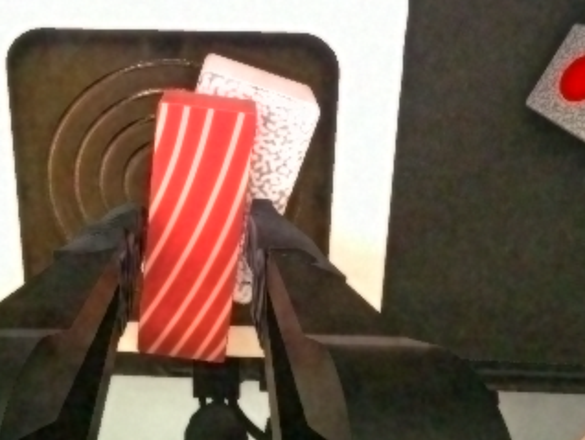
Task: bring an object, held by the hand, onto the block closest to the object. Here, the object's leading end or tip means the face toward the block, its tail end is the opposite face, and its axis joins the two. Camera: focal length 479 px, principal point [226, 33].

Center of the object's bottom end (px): [197, 218]
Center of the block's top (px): [226, 193]
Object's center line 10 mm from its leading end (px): [193, 239]
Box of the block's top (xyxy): [137, 67, 325, 308]
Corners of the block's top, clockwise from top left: [201, 67], [325, 105], [249, 308], [137, 274]
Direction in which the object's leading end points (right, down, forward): [0.04, -0.20, 0.98]
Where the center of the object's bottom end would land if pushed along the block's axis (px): [200, 197]
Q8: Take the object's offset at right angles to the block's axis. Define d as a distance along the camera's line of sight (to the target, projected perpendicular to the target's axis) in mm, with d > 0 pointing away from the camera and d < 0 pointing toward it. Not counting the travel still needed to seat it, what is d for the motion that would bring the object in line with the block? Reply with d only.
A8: -2
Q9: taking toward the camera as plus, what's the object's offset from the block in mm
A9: -2 mm
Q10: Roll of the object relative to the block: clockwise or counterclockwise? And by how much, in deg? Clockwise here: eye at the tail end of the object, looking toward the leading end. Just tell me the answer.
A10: 11 deg counterclockwise
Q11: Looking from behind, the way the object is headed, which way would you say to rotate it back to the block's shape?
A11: Clockwise.
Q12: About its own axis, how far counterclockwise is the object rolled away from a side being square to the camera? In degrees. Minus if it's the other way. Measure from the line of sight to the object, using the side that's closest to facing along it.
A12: 3
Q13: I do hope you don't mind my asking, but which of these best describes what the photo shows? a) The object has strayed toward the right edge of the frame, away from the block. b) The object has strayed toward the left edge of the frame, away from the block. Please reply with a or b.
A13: b
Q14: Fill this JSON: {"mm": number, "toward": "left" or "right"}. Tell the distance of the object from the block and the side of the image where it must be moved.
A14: {"mm": 8, "toward": "right"}
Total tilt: 0 deg
